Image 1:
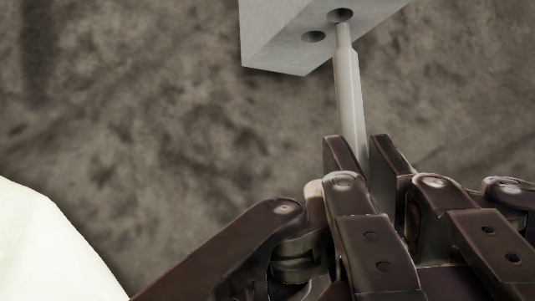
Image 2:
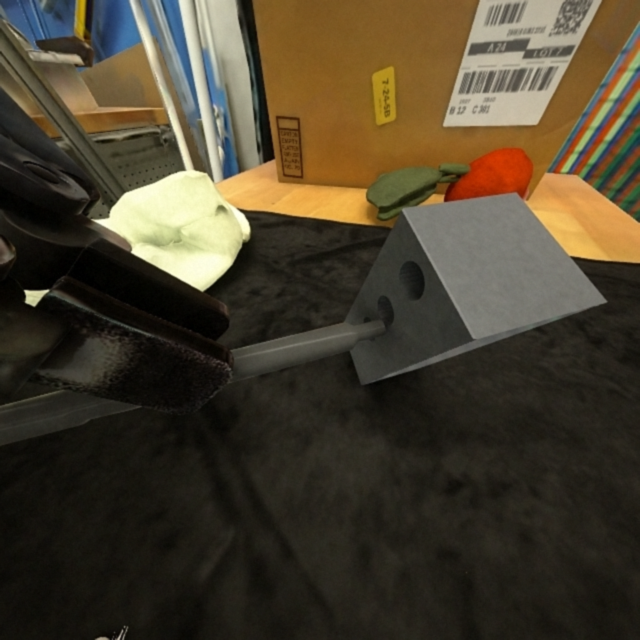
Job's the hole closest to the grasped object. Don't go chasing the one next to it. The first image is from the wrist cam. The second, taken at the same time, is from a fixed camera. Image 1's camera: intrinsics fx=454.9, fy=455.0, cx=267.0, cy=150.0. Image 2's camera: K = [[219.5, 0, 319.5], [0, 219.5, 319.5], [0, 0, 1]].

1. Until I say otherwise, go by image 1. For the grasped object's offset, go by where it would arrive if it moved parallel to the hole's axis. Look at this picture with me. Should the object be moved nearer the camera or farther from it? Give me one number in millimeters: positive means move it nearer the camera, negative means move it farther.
+6.2 mm
